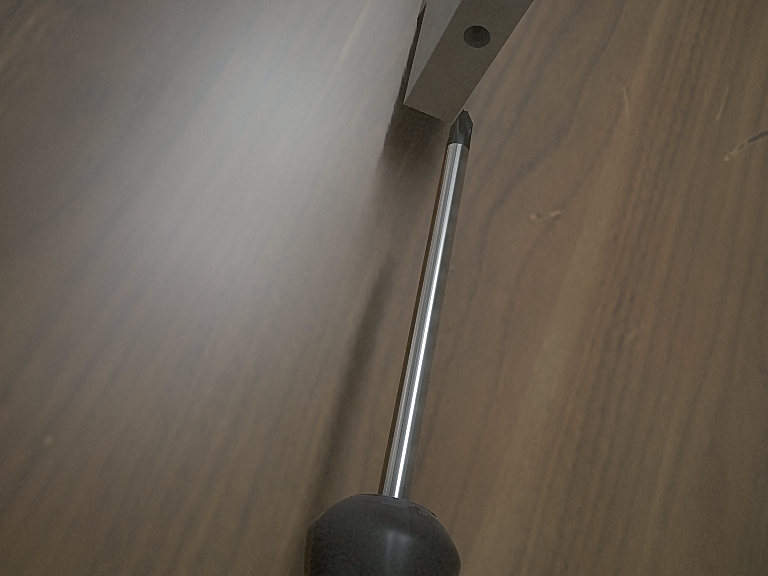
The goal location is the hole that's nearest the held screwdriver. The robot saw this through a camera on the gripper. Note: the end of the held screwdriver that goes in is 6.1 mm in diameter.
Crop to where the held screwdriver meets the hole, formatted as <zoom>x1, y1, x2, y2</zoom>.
<zoom>330, 0, 580, 250</zoom>
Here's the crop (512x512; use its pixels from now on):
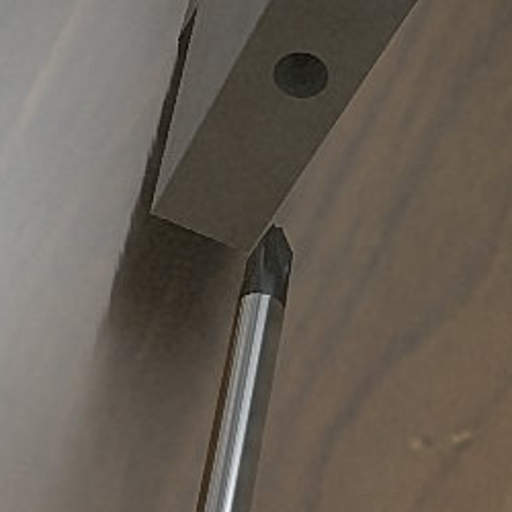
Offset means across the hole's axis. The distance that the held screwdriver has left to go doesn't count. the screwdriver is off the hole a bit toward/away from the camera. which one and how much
away, 2.4 mm
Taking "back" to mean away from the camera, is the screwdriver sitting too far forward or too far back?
too far back
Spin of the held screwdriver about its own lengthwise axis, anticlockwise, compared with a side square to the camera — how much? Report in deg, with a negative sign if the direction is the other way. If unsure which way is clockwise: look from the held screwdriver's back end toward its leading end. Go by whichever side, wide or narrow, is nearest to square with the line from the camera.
-18
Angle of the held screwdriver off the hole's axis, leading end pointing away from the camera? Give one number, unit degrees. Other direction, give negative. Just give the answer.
0
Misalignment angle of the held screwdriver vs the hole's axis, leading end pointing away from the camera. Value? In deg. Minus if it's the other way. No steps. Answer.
0
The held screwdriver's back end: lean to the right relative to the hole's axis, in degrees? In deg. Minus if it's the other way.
-1
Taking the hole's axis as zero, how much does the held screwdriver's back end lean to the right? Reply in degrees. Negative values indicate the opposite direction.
-1
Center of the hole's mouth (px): (300, 75)
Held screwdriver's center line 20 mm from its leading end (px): (252, 347)
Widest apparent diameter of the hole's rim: 55 px
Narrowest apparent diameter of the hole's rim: 45 px
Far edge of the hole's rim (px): (297, 97)
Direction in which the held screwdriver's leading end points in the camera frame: [0.19, -0.84, 0.51]
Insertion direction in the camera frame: [0.18, -0.84, 0.50]
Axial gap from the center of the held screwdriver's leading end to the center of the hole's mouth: 26.3 mm
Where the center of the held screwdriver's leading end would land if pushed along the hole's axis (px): (298, 90)
